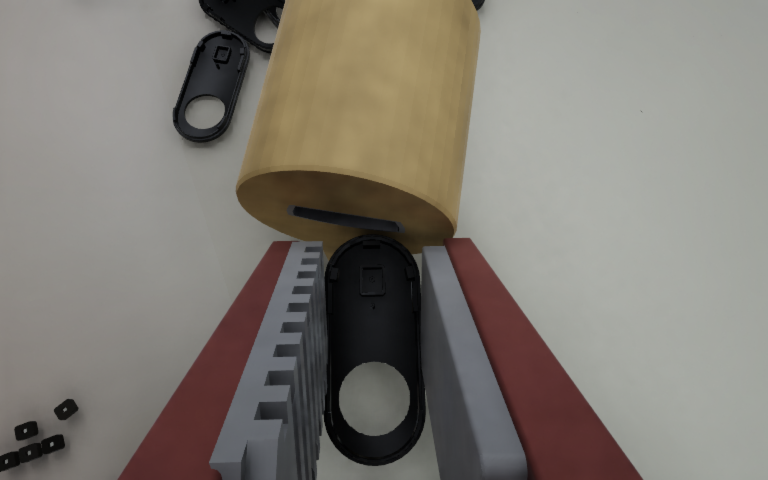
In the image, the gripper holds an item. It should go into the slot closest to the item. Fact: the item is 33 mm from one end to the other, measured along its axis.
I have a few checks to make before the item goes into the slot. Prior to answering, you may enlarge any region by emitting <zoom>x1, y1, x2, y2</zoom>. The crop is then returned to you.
<zoom>170, 80, 570, 480</zoom>
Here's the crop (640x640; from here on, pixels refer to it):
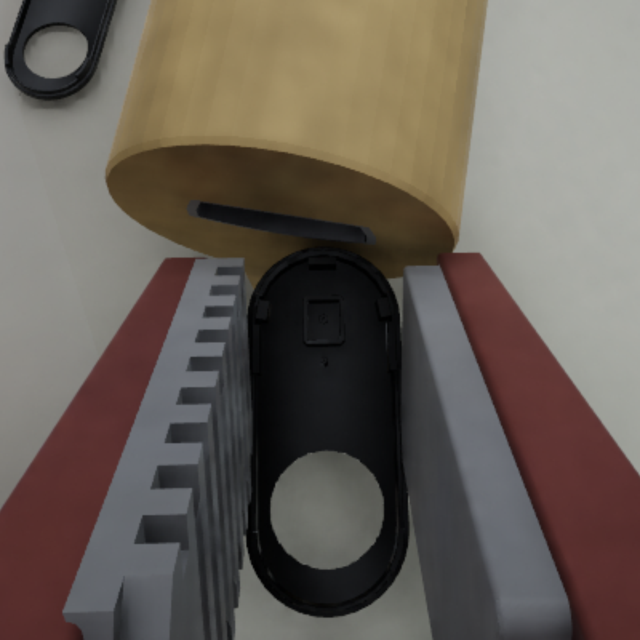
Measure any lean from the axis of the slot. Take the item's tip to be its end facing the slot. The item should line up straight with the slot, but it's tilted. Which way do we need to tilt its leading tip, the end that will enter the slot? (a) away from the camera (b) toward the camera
a
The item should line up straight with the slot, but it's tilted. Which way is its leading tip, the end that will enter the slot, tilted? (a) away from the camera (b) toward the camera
b
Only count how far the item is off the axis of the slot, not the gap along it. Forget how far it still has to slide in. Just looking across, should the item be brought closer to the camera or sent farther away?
closer
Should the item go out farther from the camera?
No
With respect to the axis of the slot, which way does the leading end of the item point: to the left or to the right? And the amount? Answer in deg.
11° left
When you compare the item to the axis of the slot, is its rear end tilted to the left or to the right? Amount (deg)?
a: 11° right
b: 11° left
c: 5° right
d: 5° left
a
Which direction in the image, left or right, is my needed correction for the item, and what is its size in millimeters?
Left, 4 mm
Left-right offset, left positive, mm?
-4 mm
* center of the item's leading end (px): (322, 246)
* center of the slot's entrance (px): (281, 224)
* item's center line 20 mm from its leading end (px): (326, 463)
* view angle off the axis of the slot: 70°
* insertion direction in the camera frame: [0.16, -0.94, 0.31]
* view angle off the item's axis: 74°
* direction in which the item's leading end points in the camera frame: [-0.02, -0.97, 0.26]
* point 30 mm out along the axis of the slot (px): (214, 572)
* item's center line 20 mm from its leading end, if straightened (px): (284, 460)
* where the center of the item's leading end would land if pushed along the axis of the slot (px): (322, 244)
